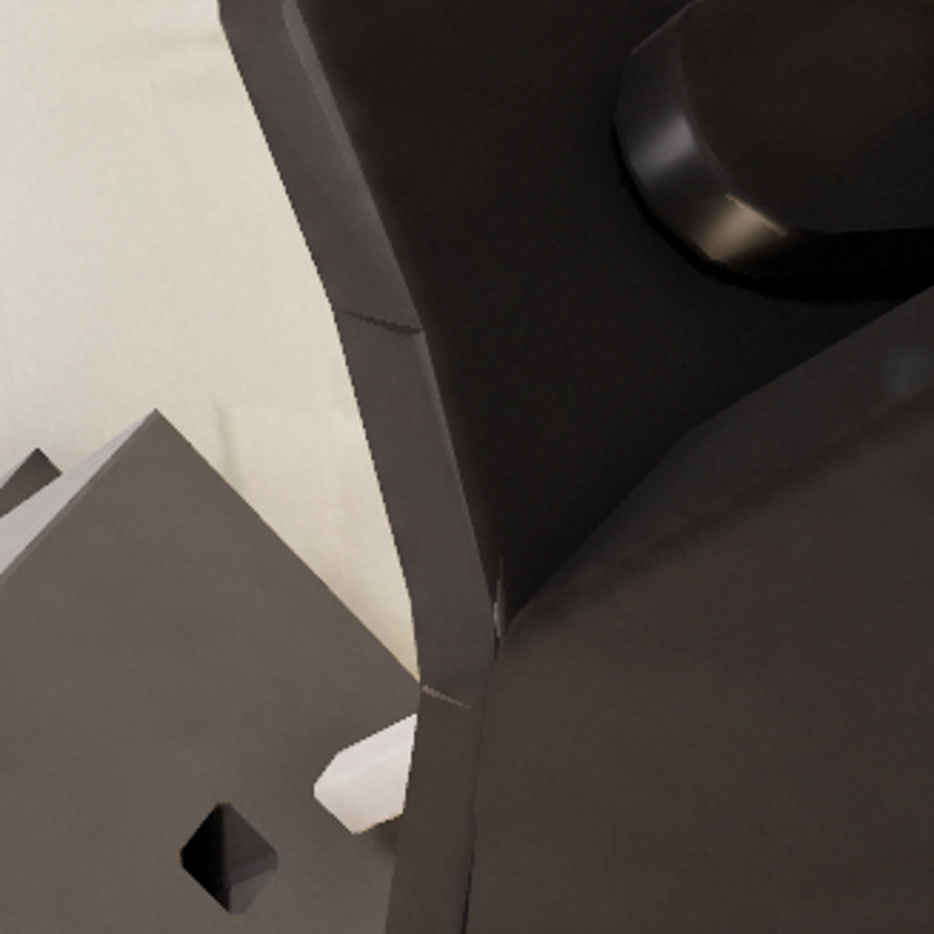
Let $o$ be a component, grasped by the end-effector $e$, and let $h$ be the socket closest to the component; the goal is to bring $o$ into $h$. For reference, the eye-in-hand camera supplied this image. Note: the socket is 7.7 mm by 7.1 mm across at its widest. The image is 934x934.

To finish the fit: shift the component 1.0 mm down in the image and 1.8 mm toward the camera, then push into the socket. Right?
Yes. It's already straight, so go ahead.
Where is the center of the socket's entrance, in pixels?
(230, 858)
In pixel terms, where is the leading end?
(349, 792)
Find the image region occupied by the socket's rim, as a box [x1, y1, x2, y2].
[174, 796, 283, 922]
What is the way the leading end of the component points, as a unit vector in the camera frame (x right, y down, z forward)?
[-0.56, 0.43, 0.71]
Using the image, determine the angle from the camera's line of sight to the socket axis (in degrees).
30.9°
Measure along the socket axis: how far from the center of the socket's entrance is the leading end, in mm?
17.6 mm
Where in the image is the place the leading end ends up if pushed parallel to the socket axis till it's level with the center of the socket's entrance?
(243, 839)
